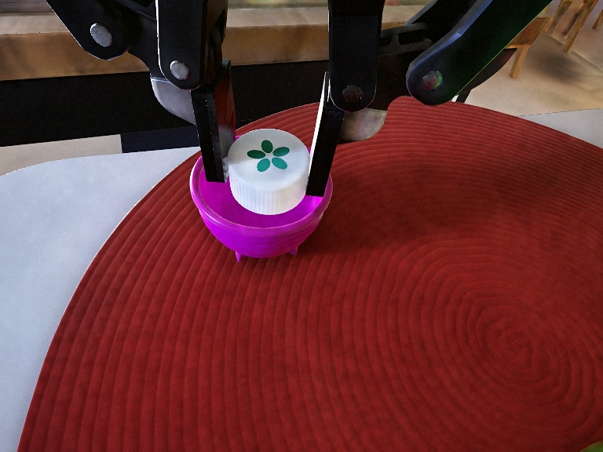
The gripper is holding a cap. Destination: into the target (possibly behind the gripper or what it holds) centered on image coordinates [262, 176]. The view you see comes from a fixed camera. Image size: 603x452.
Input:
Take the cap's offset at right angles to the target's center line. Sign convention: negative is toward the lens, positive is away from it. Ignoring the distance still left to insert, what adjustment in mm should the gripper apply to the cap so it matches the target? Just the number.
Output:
9.5
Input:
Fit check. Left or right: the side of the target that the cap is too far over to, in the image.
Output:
Right
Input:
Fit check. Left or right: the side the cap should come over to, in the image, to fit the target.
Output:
Left
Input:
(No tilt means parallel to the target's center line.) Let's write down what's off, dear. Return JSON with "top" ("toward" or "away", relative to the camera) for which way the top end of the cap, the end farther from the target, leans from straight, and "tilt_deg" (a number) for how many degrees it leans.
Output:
{"top": "toward", "tilt_deg": 6}
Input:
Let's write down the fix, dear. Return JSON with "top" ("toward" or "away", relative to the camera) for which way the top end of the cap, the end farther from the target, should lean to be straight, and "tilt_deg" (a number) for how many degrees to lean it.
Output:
{"top": "away", "tilt_deg": 6}
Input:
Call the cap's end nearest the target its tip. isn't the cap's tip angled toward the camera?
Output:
no
